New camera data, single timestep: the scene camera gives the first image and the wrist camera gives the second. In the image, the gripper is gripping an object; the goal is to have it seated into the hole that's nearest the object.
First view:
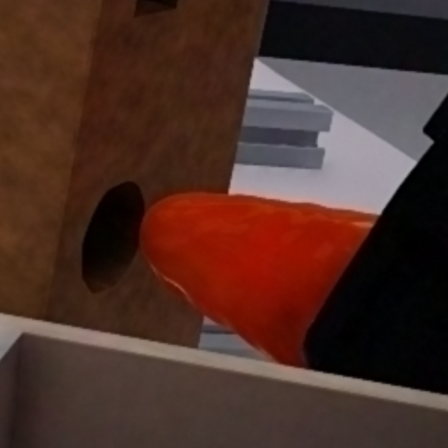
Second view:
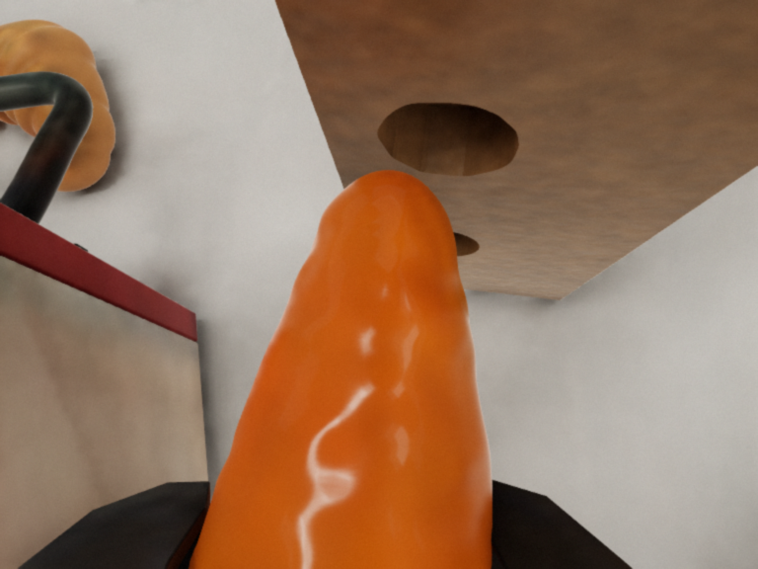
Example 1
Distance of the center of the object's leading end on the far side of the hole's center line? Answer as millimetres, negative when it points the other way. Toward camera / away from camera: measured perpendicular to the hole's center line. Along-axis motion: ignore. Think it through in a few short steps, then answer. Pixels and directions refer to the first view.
The first view: leading end at (145, 222), hole at (113, 236)
The second view: leading end at (394, 175), hole at (448, 143)
Let g be the gap along the axis, d the offset away from the first view's camera, and s the offset downward in the first view
s ≈ -3.6 mm
In the first view it looks 3.9 mm out along the axis: 0.89 g + 0.45 d = 3.9
In the second view it looks -5.9 mm across the axis (right is positive): 0.94 d - 0.34 s = -5.9
Solving: g = 8.2 mm, d = -7.6 mm
Answer: -7.6
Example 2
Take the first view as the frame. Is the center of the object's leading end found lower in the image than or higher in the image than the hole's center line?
higher
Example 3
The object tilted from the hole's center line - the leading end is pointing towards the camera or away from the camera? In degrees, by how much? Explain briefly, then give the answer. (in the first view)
If it were straight, the object would be seen about 64° from end-on
It's seen about 65° from end-on
Its back end leans 65 - 64 = 1° away from the camera, so its leading end points towards the camera
Answer: 1° towards
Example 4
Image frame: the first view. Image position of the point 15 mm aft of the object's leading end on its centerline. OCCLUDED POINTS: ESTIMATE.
(229, 254)
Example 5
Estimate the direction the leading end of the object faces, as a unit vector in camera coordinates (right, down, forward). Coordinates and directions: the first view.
[-0.84, -0.29, 0.46]
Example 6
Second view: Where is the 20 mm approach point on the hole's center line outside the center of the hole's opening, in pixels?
(431, 287)
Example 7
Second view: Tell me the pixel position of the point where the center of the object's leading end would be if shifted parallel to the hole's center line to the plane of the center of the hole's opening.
(403, 114)
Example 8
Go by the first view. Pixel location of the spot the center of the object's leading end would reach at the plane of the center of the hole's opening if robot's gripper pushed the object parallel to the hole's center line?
(101, 207)
